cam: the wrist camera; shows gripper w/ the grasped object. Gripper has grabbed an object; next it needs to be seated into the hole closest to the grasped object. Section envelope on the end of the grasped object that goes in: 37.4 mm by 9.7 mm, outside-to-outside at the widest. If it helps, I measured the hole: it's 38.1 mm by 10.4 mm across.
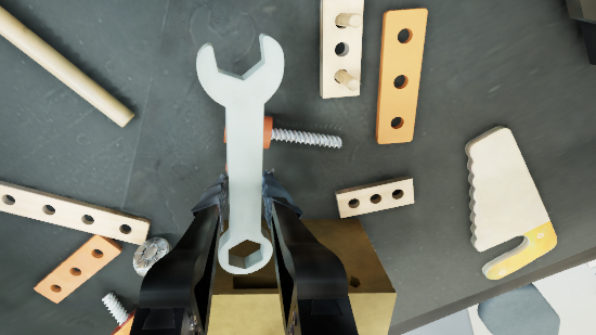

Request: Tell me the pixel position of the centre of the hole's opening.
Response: (257, 282)
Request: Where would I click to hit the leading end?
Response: (245, 268)
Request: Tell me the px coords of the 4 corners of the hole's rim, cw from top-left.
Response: (233, 276), (281, 276), (283, 288), (232, 289)
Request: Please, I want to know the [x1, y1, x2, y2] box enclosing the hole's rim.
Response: [232, 276, 283, 289]
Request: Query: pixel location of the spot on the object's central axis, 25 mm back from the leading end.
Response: (244, 242)
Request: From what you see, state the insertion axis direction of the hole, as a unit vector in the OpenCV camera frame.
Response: [0.00, 0.94, 0.34]
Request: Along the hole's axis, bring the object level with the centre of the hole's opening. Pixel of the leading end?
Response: (245, 289)
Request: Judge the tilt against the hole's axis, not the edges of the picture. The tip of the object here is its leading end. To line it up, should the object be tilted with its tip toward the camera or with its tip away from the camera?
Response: Tilt it 3° with its tip toward the camera.
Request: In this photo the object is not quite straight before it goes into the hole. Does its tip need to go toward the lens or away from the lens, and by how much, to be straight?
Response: Toward the lens, 3°
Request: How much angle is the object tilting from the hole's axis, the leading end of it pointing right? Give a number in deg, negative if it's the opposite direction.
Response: 0
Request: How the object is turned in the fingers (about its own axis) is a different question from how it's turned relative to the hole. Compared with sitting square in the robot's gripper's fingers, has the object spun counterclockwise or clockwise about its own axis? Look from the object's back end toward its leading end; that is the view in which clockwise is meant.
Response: Counterclockwise
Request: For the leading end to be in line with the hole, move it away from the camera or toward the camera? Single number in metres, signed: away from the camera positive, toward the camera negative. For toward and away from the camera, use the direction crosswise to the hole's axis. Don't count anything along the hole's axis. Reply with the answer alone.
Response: +0.0051
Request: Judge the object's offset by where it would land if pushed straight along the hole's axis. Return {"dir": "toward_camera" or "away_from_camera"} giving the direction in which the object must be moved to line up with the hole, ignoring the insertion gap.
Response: {"dir": "away_from_camera"}
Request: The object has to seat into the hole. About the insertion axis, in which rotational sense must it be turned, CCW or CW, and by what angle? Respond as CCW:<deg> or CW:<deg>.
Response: CW:10
